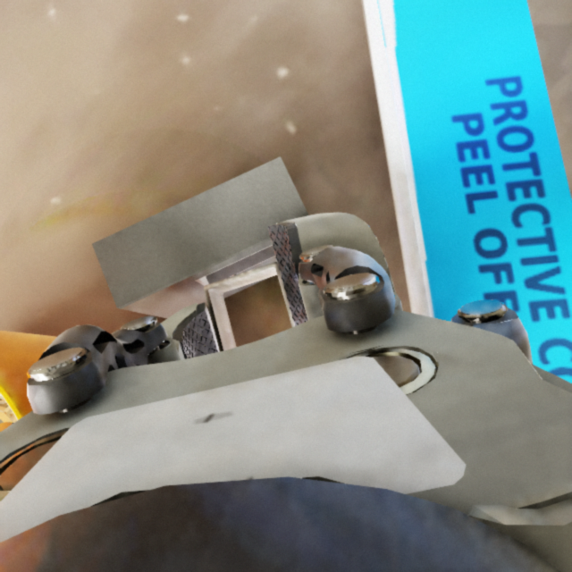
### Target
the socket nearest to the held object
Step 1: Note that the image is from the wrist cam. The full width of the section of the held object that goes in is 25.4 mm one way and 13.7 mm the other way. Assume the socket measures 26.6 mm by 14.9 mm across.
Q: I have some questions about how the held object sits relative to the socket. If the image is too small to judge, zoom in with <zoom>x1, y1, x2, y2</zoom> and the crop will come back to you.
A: <zoom>170, 210, 310, 350</zoom>
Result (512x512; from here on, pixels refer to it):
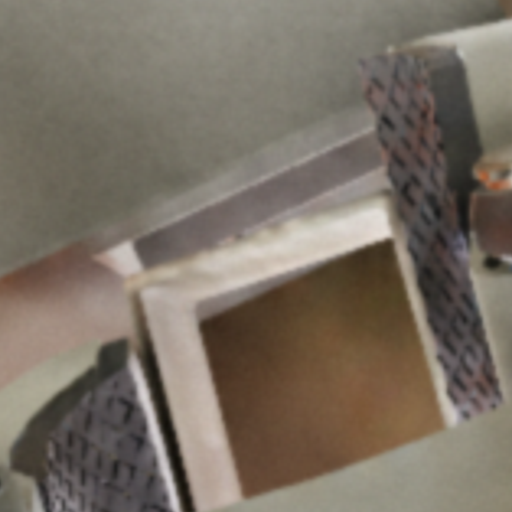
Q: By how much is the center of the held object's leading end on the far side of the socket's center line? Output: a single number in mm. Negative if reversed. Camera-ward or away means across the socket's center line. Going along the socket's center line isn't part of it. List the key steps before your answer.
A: Leading end at (278, 242), socket at (261, 203)
Gap along the axis ≈ 4.0 mm
Pushed straight in, it lands at (260, 203)
Its miss has a component of 0.5 px nearer to the camera
Scale that way ≈ 2.59 px/mm
Offset = 0.5 / 2.59 = 0.2 mm
Answer: -0.2
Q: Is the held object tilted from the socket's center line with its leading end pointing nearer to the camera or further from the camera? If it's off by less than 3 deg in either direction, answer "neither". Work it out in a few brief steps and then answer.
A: If it were straight, the held object would be seen about 78° from end-on
It's seen about 78° from end-on
Its back end leans 78 - 78 = 0°
Answer: neither
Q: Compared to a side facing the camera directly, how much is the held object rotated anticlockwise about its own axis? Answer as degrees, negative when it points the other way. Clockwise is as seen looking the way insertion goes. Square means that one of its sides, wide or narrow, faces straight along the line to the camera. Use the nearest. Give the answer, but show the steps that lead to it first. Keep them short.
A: Across its leading end, its midline runs from (149, 286) to (410, 198)
Square to the camera, that would run from (141, 281) to (413, 204)
So it's rolled about 14° anticlockwise
Answer: 14
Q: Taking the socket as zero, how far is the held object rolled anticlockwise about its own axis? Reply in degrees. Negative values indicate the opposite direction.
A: 8
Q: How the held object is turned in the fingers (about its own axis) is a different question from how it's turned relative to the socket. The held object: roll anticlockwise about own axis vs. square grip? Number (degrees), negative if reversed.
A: 10
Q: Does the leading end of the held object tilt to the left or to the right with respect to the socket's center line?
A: right
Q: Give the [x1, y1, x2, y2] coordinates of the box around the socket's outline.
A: [105, 122, 402, 276]
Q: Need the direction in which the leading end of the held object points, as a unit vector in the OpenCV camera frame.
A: [-0.28, -0.94, 0.17]
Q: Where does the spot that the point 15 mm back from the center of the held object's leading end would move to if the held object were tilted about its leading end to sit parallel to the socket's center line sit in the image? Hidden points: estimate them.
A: (346, 395)
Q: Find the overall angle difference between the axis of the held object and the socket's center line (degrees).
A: 8
